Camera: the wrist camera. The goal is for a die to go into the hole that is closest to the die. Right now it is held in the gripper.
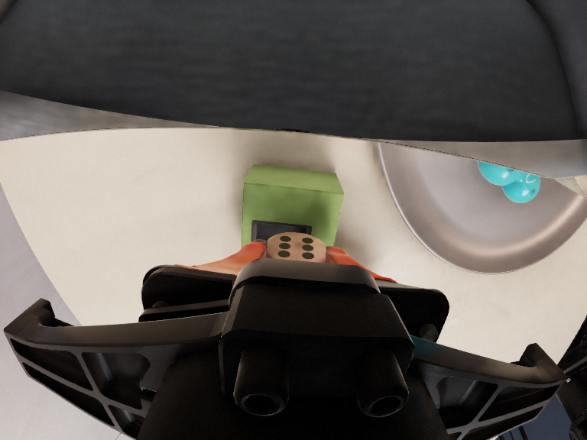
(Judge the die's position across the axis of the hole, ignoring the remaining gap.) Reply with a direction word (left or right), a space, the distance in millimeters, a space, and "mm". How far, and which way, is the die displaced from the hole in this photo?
right 8.3 mm
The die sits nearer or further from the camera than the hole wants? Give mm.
Nearer, 3.6 mm.
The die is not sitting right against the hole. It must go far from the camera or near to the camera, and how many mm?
Far from the camera, by 3.6 mm.
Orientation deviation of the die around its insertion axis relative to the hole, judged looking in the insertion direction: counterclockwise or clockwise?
counterclockwise
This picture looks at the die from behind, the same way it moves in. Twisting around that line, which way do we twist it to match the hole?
Clockwise.
